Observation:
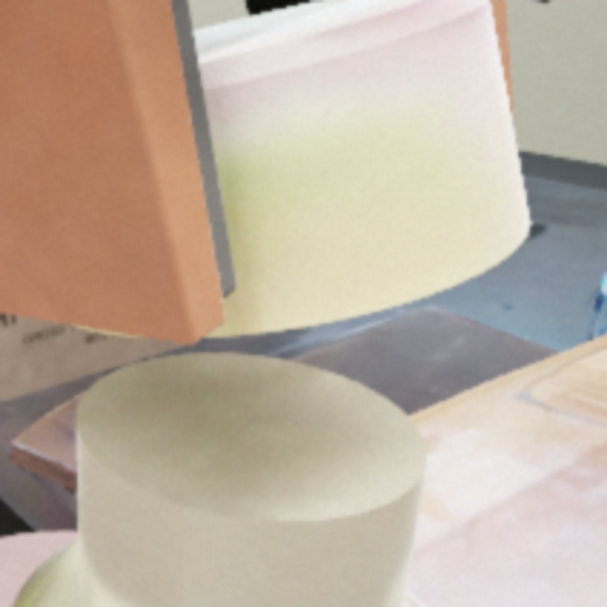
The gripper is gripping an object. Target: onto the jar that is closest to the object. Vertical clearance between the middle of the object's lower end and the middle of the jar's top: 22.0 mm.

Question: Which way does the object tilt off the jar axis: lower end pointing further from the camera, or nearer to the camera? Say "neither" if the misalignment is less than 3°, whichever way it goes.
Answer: neither

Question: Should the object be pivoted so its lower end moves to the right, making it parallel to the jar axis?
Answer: no

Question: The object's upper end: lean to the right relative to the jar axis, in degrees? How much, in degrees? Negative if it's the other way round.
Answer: -14.6

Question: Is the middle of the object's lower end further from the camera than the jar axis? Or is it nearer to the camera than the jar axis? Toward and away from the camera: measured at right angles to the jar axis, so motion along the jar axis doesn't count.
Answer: nearer
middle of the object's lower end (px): (260, 248)
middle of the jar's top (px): (243, 422)
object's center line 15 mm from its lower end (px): (231, 112)
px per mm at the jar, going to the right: 9.2
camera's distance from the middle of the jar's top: 11.2 cm
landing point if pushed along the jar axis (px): (246, 430)
